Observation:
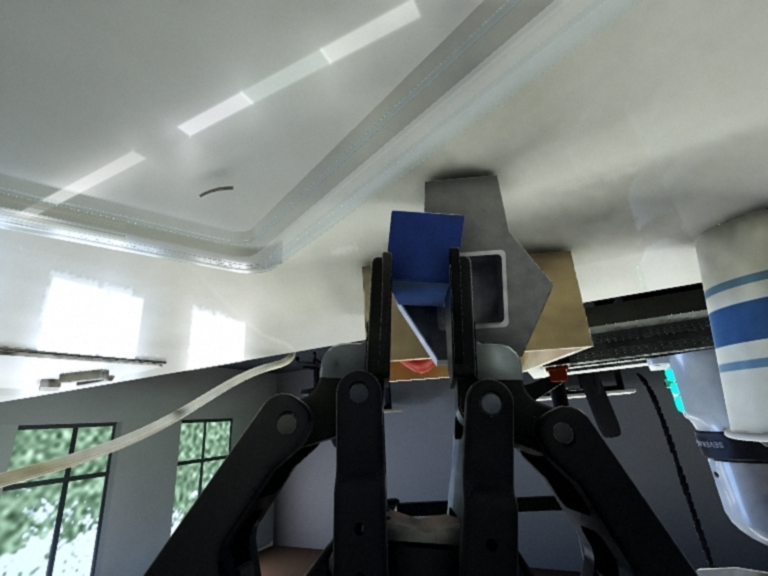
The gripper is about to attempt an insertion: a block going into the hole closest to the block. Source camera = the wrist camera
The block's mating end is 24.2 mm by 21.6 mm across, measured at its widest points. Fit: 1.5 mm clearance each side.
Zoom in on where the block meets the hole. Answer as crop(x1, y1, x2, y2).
crop(320, 140, 570, 390)
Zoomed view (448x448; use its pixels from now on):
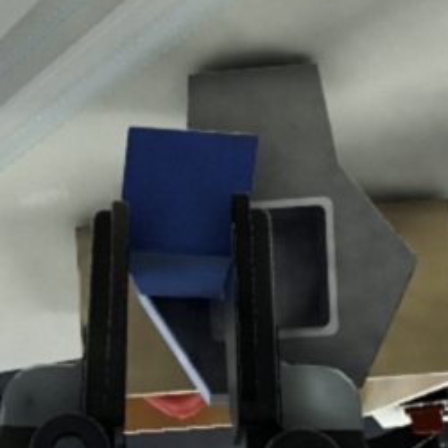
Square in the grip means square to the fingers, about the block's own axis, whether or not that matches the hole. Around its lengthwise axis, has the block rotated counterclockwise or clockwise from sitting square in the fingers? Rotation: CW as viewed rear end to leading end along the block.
Clockwise
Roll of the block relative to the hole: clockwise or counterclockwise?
Clockwise
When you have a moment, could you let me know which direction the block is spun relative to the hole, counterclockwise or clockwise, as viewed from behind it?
Clockwise
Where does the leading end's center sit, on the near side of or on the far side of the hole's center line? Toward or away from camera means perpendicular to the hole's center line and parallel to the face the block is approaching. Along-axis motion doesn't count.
Far side
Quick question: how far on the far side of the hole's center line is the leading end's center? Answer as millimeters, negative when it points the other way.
1.9
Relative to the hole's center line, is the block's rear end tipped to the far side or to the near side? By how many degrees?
0 deg
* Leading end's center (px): x=187, y=245
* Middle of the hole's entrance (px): x=273, y=267
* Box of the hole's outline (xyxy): [211, 205, 330, 331]
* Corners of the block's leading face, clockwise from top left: x=144, y=191, x=236, y=195, x=232, y=301, x=136, y=296
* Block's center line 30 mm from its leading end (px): x=187, y=185
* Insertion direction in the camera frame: [0.12, 0.31, 0.94]
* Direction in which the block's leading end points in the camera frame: [0.10, 0.32, 0.94]
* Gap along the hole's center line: 2.5 mm
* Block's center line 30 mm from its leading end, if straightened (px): x=184, y=186
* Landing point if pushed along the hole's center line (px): x=187, y=248
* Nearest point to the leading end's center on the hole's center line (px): x=274, y=263
